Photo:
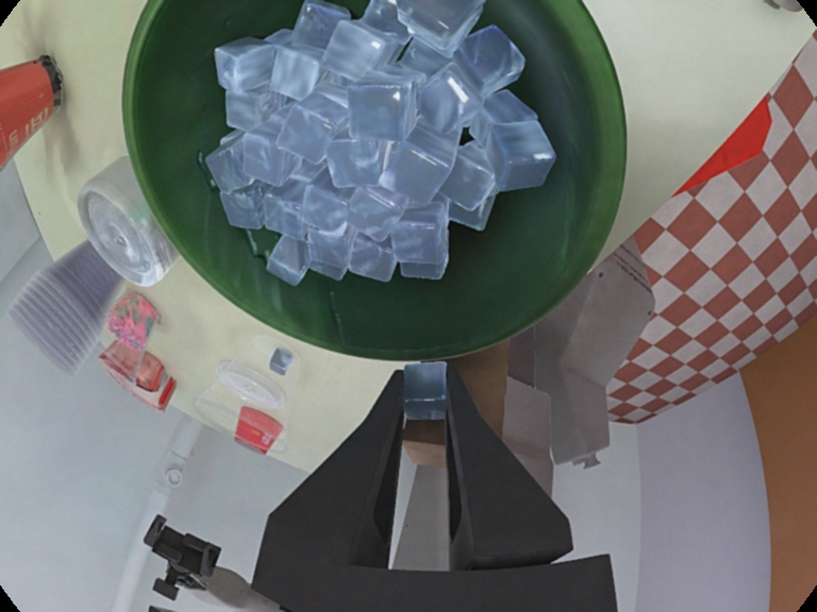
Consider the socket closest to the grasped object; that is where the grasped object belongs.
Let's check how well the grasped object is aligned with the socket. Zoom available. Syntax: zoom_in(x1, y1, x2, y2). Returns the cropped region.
zoom_in(370, 340, 490, 460)
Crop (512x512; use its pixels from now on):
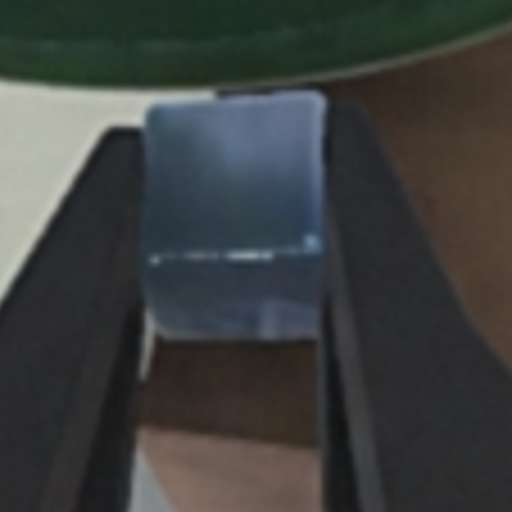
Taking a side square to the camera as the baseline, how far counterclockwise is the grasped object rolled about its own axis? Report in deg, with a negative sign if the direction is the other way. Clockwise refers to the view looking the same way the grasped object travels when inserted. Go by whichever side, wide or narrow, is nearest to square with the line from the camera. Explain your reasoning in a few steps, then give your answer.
Across its leading end, its midline runs from x=165, y=264 to x=351, y=257
Square to the camera, that would run from x=167, y=290 to x=346, y=232
So it's rolled about 18° clockwise
So: -18
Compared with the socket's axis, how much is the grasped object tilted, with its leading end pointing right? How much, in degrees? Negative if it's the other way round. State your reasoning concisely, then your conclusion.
Leading end at x=257, y=261
10 mm back along its center line: x=242, y=214
If it were straight, that would be at x=244, y=211
The difference has a component of 3.1 px left
At about 10.9 px/mm, that's 3.1 / 10.9 = 0.3 mm
Its back end leans asin(0.3 / 10) = 2° that way, so its leading end points right
So: 2
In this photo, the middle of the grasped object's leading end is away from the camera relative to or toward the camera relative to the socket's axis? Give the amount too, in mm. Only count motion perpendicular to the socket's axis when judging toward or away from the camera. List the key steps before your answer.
Leading end at x=257, y=261, socket at x=338, y=263
Gap along the axis ≈ 9.1 mm
Pushed straight in, it lands at x=267, y=302
Its miss has a component of 23.8 px toward the camera
Scale that way ≈ 8.49 px/mm
Offset = 23.8 / 8.49 = 2.8 mm
So: 2.8 mm toward
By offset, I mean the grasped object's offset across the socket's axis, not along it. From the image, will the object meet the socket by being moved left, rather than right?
No
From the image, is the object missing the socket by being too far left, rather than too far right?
Yes
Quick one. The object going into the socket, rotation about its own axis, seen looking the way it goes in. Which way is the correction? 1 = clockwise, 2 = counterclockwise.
1
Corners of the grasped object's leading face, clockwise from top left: x=170, y=187, x=351, y=178, x=351, y=341, x=158, y=346
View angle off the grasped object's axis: 27°
